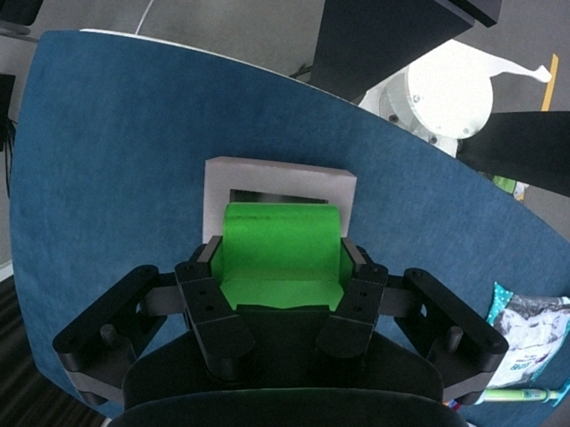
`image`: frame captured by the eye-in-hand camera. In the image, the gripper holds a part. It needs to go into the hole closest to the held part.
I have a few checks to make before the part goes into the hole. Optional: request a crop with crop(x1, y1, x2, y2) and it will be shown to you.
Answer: crop(190, 150, 410, 370)
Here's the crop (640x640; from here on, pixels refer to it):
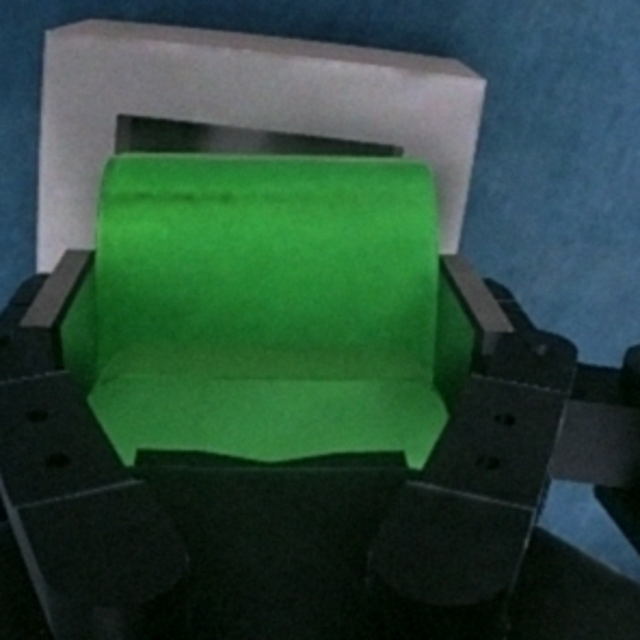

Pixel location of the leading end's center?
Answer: [264, 294]

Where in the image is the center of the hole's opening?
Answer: [245, 264]

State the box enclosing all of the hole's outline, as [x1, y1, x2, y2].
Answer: [105, 113, 404, 399]

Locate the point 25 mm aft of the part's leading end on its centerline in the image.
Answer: [265, 322]

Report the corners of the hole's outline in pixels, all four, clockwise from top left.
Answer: [116, 113], [404, 146], [362, 399], [105, 366]

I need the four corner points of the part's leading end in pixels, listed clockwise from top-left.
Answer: [125, 152], [408, 157], [395, 423], [128, 420]

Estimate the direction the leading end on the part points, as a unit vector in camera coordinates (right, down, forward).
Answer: [-0.02, -0.08, 1.00]

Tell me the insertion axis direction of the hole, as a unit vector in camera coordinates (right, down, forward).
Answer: [0.05, -0.27, 0.96]

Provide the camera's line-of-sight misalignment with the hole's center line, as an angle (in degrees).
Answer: 21.8

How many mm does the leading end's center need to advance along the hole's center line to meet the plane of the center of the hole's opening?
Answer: 9.8 mm

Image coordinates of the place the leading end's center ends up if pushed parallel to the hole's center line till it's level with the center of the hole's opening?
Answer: [267, 277]

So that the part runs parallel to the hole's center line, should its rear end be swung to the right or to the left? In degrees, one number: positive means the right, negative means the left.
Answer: -2.0

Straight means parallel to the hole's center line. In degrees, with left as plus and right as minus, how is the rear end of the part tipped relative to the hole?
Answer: -2.0°

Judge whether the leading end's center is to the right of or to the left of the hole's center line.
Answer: right

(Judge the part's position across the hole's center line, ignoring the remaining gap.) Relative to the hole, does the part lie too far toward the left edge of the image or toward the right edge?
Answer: It lies too far toward the right edge.

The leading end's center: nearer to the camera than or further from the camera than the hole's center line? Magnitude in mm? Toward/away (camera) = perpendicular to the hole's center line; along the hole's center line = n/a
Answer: 2.2 mm further

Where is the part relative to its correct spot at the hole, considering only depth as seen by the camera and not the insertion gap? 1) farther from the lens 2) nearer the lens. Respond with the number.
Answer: 1

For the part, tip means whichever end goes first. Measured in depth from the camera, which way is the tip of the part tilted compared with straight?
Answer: Away from the camera

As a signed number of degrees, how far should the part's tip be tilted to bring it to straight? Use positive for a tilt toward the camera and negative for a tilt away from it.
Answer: +11.3°

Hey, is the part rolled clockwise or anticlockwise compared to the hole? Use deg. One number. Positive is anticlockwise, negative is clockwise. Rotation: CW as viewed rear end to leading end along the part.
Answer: +5.2

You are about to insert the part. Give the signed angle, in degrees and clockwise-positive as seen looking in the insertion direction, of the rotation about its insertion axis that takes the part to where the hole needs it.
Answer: +5.2°

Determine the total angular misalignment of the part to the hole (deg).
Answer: 11.5
